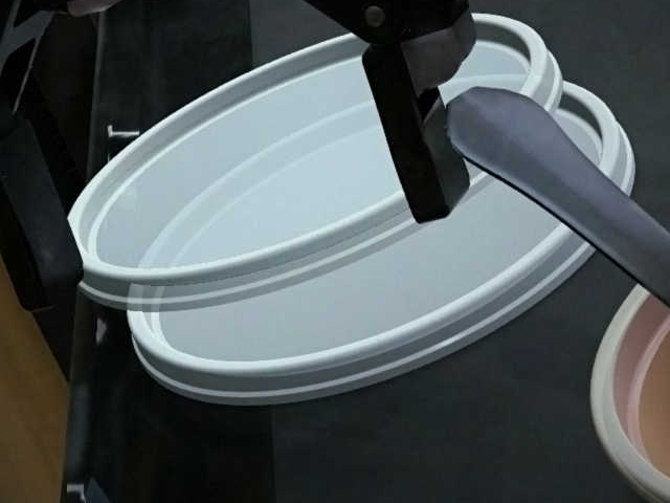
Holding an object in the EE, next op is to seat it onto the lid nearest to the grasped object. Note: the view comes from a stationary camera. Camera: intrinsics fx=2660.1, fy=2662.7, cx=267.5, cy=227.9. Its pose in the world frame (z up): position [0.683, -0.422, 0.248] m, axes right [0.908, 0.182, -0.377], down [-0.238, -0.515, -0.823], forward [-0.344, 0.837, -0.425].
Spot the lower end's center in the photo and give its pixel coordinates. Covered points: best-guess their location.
[313, 168]
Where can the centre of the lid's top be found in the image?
[366, 212]
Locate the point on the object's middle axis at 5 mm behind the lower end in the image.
[305, 149]
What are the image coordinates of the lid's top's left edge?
[124, 319]
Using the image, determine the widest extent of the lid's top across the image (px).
530 px
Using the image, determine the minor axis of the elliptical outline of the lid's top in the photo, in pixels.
229 px
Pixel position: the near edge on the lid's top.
[418, 327]
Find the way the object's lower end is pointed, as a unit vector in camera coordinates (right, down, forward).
[0.38, 0.85, 0.37]
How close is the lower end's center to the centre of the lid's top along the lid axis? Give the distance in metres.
0.0083 m
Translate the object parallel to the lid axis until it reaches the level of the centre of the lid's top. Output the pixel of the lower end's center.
[326, 198]
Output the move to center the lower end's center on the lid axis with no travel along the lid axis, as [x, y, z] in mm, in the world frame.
[12.0, -12.1, 0.0]
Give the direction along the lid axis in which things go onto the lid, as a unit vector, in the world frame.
[0.00, 0.00, -1.00]
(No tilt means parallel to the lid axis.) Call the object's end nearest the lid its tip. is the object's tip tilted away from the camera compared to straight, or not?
no
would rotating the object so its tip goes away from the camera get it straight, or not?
yes
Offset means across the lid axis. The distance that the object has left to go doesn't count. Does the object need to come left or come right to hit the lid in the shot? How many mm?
Right, 7.0 mm
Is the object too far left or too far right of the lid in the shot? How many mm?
Left, 7.0 mm
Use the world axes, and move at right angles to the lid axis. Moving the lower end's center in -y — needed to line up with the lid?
Yes
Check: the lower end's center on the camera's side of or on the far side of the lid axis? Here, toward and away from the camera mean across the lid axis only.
Far side
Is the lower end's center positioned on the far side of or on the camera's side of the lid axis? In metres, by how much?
Far side, 0.0155 m
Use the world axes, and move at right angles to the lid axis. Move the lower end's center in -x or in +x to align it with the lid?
+x
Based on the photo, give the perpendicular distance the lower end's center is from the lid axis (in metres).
0.0170 m
